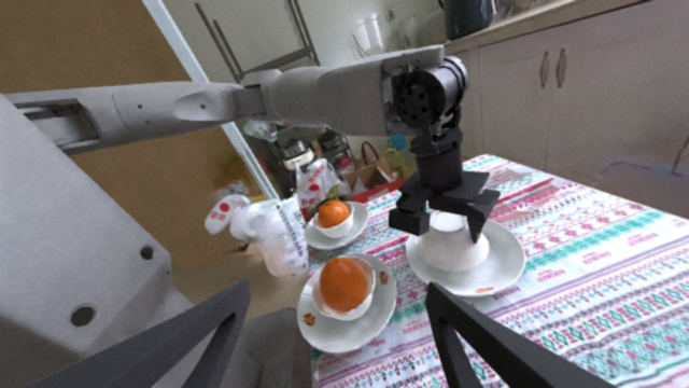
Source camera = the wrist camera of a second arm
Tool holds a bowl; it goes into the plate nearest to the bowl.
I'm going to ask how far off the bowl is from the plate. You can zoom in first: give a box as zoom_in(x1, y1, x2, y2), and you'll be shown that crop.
zoom_in(290, 120, 550, 380)
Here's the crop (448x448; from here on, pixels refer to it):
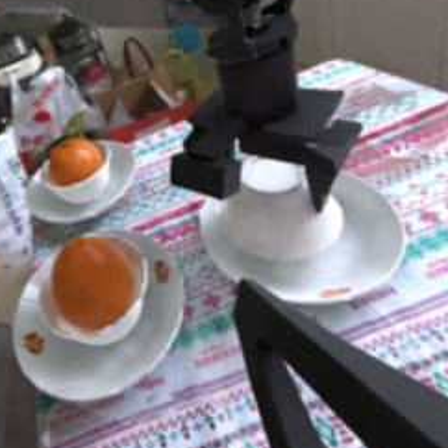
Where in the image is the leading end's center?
[276, 214]
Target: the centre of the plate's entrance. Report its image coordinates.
[289, 219]
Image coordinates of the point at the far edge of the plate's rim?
[280, 163]
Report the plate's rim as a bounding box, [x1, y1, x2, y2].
[200, 163, 402, 299]
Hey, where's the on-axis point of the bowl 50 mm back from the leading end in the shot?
[272, 177]
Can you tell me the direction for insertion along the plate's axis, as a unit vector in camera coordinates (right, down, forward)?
[0.34, 0.82, 0.47]
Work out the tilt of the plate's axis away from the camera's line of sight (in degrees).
42.7°
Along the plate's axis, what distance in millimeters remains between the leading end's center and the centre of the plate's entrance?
Hard to tell from this far: roughly 0 to 24 mm. A closer look would settle it.
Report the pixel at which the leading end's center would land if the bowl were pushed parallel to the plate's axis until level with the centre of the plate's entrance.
[277, 217]
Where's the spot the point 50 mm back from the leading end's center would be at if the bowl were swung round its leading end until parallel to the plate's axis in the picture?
[271, 177]
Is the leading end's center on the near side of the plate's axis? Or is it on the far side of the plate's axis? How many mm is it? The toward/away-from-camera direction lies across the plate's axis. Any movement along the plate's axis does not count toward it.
Unclear from this view: somewhere between 1 mm to the near side and 9 mm to the far side. A closer look or another angle would help.
